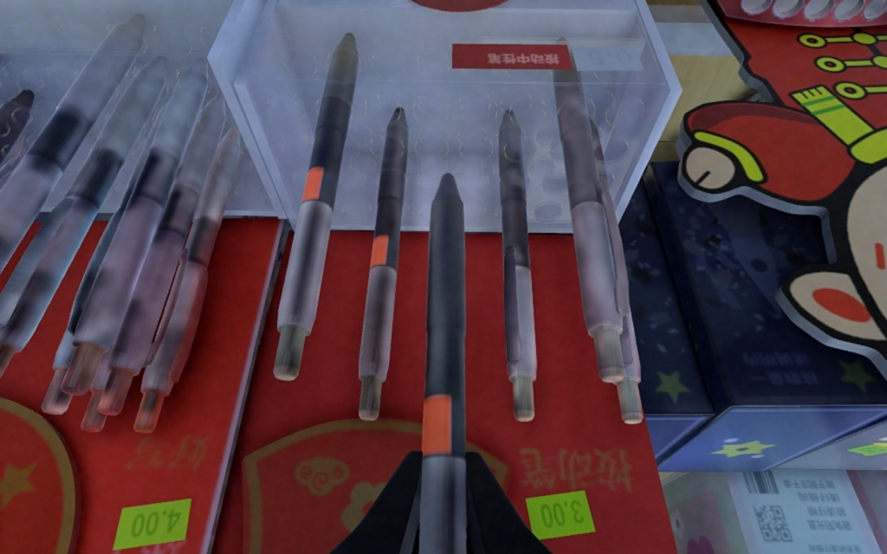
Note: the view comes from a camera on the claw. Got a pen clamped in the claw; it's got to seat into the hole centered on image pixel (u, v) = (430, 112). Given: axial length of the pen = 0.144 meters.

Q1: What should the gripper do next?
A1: Shift the pen 6.4 mm left and 2.9 mm towards the camera. Then push it straight in.
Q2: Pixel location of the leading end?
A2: [447, 175]
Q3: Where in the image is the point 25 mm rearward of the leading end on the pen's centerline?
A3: [447, 234]
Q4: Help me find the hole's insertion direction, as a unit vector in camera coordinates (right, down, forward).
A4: [0.01, -0.83, 0.56]
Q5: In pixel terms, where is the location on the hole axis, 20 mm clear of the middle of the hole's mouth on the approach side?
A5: [429, 150]
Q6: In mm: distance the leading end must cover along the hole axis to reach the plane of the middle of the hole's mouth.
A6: 28.6 mm
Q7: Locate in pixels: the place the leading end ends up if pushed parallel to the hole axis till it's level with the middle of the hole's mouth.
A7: [448, 119]
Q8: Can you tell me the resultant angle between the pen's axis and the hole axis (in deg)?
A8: 0
